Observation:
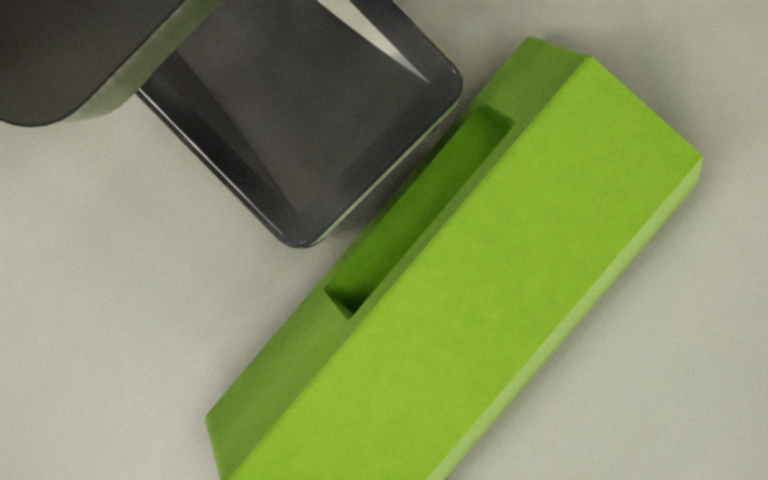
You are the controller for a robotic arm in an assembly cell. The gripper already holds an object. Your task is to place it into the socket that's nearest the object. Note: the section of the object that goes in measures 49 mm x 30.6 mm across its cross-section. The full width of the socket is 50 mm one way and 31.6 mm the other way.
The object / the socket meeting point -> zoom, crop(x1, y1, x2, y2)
crop(130, 0, 590, 460)
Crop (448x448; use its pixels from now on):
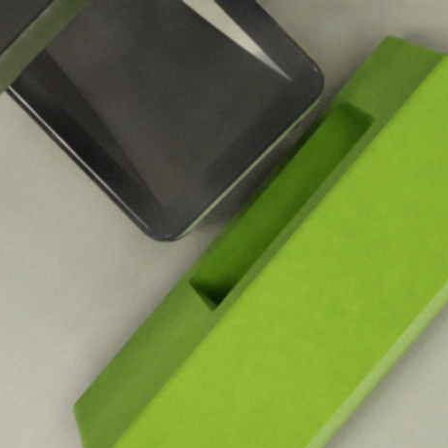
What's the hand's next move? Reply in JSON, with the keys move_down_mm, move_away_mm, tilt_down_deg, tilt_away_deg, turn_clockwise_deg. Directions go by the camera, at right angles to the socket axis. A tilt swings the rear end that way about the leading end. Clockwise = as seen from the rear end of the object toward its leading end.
{"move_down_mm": 1.2, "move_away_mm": -9.0, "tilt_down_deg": 5, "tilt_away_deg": -14, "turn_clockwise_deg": 0}
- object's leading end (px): (249, 171)
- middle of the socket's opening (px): (278, 203)
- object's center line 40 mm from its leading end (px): (112, 31)
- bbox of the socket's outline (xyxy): [188, 99, 377, 315]
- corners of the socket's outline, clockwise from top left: (342, 99), (377, 118), (209, 315), (188, 281)
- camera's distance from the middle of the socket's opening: 36.9 cm
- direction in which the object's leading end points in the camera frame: [0.70, 0.71, 0.00]
